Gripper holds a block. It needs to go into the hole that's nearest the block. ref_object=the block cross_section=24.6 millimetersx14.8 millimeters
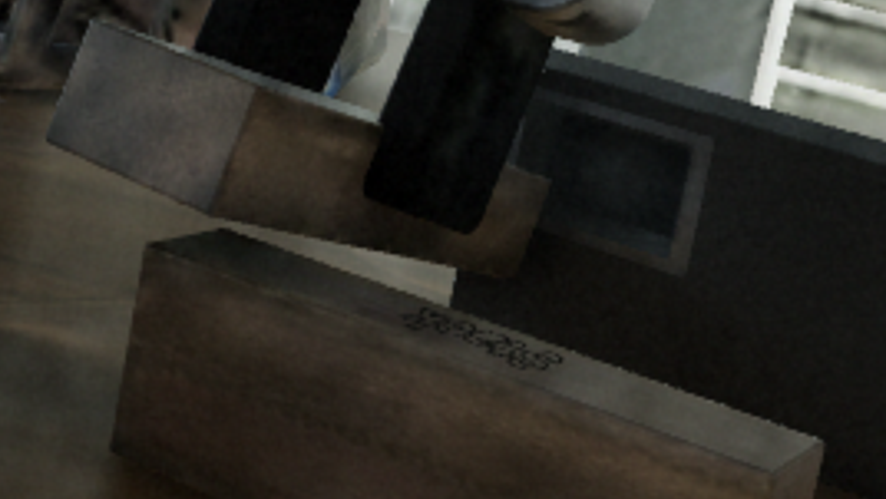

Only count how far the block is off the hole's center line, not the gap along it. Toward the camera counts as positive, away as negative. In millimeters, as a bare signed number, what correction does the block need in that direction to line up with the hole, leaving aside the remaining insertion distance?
20

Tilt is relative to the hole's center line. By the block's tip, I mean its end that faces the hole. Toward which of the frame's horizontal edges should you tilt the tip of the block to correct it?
Toward the top edge

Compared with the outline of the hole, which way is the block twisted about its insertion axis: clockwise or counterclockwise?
It's twisted clockwise.

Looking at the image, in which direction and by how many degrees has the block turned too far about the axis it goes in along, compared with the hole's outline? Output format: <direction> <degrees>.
clockwise 4

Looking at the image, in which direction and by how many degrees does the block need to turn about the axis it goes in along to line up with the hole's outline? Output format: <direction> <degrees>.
counterclockwise 4

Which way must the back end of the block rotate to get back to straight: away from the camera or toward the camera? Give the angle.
Away from the camera, 7°
